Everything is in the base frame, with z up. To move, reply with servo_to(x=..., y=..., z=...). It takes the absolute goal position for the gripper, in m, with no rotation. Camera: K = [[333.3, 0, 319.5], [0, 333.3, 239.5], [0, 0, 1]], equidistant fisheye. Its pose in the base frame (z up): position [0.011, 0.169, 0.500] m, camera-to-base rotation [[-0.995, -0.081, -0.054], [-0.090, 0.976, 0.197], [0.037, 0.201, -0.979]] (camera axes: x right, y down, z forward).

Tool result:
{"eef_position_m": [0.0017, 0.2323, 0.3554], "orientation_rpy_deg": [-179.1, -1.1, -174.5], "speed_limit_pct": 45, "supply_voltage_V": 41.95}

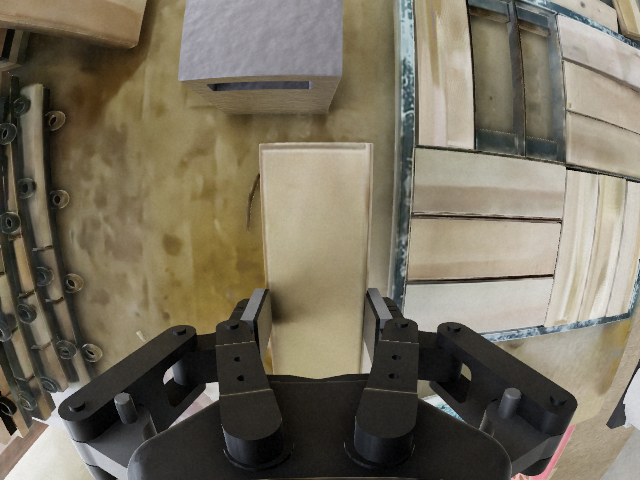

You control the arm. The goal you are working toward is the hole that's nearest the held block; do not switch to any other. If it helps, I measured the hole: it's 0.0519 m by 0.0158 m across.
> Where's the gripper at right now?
[0.0017, 0.2323, 0.3554]
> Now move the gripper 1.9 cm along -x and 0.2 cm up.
servo_to(x=-0.0173, y=0.2323, z=0.3574)
